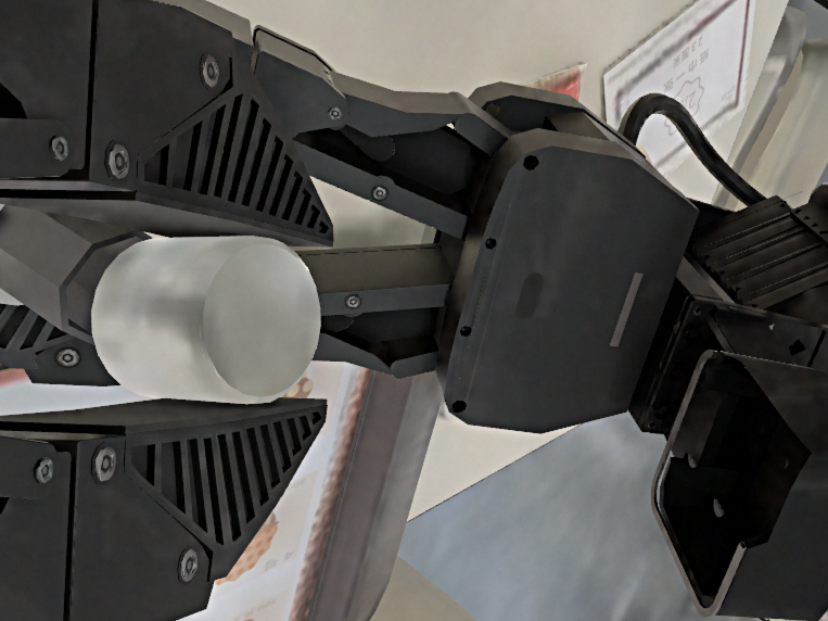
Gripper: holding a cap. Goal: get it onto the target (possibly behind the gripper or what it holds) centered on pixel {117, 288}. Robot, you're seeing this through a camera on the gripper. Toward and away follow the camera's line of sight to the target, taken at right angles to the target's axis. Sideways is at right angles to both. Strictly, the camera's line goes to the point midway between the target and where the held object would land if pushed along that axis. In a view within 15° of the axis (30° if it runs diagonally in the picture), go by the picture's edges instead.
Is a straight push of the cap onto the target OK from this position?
No. Swing the cap's rear end 21° down in the image and 15° farther from the camera, pivoting on its leading end. Then slide it straight on.

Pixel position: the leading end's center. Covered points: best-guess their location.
[164, 317]

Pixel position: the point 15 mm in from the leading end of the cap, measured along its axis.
[222, 319]

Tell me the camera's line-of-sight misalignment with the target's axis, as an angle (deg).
47

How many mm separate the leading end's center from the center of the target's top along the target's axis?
13.4 mm
